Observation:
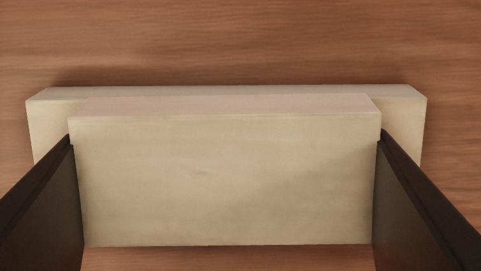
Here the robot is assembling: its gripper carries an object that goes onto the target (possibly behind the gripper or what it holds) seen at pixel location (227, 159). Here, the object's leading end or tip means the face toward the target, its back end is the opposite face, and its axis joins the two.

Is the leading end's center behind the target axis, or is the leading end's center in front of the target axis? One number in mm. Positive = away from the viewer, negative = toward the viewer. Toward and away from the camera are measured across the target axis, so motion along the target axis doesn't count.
-2.0

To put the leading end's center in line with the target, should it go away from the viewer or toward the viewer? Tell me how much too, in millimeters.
2.0 mm away

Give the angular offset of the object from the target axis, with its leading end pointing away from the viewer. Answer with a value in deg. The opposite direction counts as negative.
-1
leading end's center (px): (228, 156)
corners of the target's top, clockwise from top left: (22, 99), (429, 95), (416, 216), (40, 219)
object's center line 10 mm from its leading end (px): (226, 173)
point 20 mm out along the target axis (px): (223, 197)
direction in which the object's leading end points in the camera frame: [0.00, -0.33, 0.95]
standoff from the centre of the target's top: 2.7 mm
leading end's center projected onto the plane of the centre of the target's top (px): (228, 151)
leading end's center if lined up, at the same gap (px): (226, 164)
